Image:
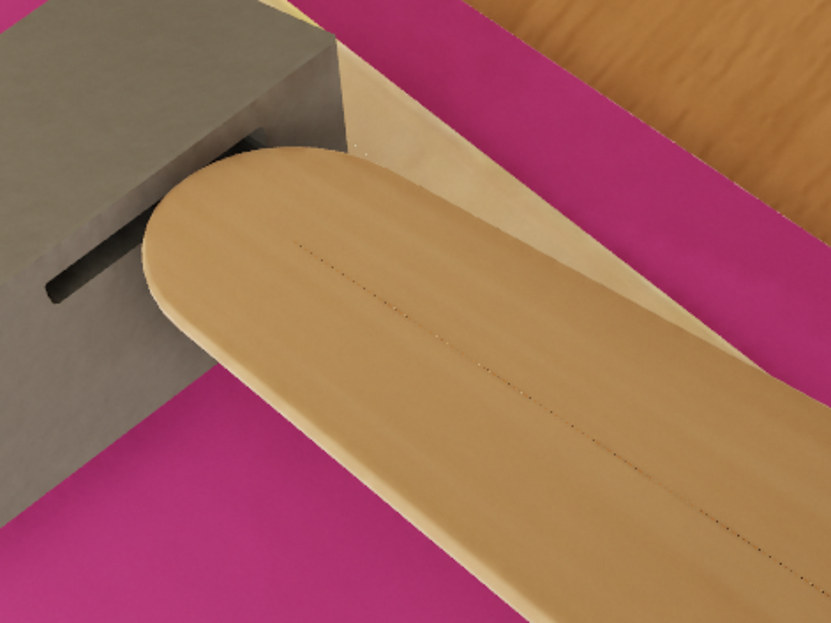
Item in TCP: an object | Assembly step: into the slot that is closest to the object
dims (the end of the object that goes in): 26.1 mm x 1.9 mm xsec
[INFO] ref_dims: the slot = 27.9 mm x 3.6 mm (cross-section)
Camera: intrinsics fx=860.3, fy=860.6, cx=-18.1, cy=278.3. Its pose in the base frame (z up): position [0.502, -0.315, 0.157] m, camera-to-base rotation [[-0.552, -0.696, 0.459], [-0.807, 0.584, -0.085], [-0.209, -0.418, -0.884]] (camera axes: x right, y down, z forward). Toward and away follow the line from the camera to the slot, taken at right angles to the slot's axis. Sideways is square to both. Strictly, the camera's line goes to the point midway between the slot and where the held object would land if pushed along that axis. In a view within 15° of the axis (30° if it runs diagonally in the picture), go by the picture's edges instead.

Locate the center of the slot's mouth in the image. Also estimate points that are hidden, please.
(158, 215)
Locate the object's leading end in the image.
(191, 179)
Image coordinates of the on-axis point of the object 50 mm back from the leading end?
(766, 568)
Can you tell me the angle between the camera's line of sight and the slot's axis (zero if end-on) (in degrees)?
50°
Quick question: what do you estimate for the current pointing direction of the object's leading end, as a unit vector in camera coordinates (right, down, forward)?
[-0.54, -0.54, 0.64]
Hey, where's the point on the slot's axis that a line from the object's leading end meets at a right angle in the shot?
(166, 221)
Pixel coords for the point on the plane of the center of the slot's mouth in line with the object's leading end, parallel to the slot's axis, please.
(182, 173)
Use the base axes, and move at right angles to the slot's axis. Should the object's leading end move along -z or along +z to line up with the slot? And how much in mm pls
-z, 2.8 mm
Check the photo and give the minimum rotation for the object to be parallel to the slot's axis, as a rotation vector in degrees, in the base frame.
[-1, 5, -3]
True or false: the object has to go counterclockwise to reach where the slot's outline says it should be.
True.
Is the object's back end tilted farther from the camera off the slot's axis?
Yes
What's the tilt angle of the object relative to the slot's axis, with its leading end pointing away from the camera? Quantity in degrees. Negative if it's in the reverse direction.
-6
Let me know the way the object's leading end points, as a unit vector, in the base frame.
[0.97, 0.06, -0.23]
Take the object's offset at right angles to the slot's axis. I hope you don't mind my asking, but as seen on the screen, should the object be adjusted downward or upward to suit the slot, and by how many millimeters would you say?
Downward, 4.7 mm
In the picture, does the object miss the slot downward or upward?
It misses upward in the picture.
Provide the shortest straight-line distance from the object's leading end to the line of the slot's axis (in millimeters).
4.8 mm
